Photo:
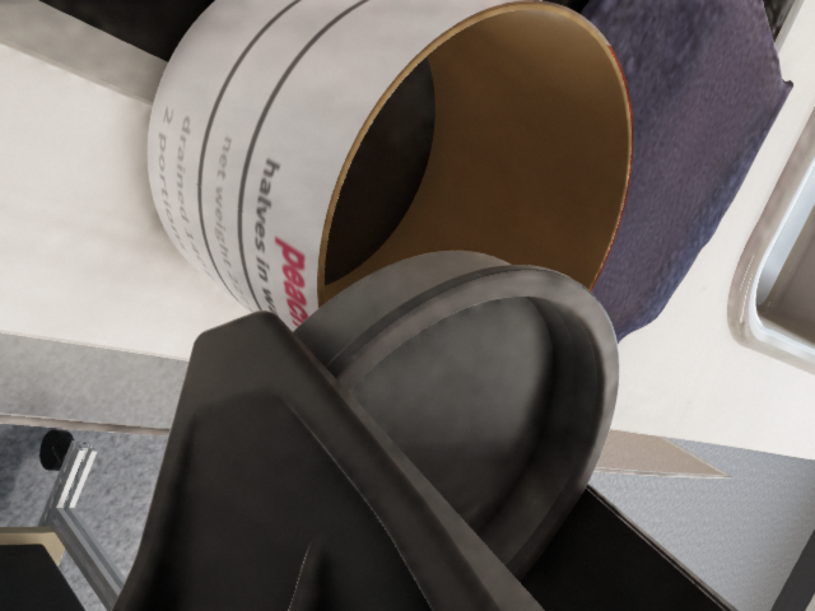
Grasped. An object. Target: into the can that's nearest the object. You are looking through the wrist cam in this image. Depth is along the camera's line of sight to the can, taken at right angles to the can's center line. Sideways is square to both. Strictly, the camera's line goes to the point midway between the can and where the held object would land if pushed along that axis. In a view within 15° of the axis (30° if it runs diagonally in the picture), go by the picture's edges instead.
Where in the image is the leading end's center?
[398, 442]
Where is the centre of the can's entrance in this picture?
[495, 228]
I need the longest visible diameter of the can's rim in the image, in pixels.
428
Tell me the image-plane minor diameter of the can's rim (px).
267
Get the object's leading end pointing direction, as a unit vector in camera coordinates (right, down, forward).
[-0.60, -0.43, 0.67]
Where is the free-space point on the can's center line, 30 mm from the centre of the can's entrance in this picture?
[668, 306]
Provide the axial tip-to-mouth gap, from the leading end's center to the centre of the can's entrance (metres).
0.0043
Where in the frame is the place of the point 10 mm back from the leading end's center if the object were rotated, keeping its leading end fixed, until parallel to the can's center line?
[444, 478]
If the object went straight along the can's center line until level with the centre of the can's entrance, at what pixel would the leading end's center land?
[379, 428]
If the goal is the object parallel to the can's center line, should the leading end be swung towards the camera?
yes
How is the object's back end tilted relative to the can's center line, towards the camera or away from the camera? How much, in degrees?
1.5 degrees towards
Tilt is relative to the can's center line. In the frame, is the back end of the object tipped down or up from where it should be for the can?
down
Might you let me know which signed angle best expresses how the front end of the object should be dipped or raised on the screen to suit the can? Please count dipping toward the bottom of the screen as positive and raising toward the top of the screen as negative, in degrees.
+3.7°
